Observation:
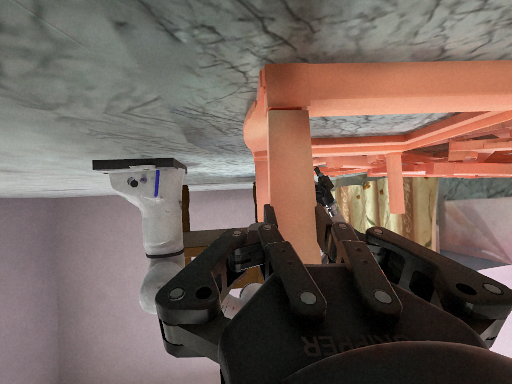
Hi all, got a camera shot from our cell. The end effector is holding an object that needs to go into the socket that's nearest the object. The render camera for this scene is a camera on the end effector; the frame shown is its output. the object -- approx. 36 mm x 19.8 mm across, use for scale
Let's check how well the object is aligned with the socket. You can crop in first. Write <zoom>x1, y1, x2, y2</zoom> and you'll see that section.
<zoom>150, 0, 390, 240</zoom>
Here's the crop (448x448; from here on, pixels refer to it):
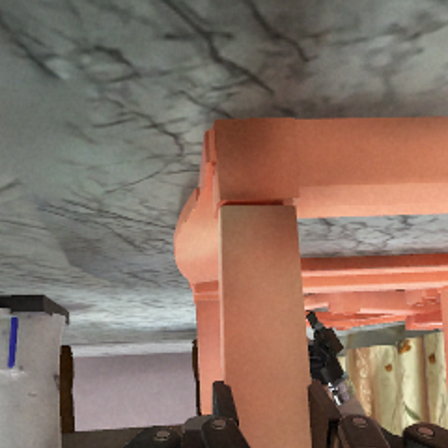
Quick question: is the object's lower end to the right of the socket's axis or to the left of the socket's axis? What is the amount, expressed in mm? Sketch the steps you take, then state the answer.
Leading end at (255, 218), socket at (255, 209)
Gap along the axis ≈ 7.9 mm
Pushed straight in, it lands at (254, 202)
Its miss has a component of 0.5 px to the left
Scale that way ≈ 2.03 px/mm
Offset = 0.5 / 2.03 = 0.2 mm
Answer: Left, 0.2 mm
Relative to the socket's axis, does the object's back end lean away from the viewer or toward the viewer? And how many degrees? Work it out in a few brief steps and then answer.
If it were straight, the object would be seen about 69° from end-on
It's seen about 56° from end-on
Its back end leans 69 - 56 = 13° toward the viewer, so its leading end points away from the viewer
Answer: Toward, 13°
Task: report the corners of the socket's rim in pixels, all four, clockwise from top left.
(221, 201), (296, 199), (285, 215), (217, 218)
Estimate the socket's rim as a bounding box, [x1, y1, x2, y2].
[217, 199, 296, 218]
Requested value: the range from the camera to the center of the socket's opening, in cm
21.6 cm
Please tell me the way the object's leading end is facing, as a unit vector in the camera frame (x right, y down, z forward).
[-0.01, -0.97, 0.26]
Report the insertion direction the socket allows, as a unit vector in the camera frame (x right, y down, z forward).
[-0.05, -1.00, 0.03]
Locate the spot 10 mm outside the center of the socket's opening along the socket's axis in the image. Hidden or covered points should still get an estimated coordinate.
(256, 228)
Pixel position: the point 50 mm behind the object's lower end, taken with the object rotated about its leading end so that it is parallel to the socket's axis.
(261, 320)
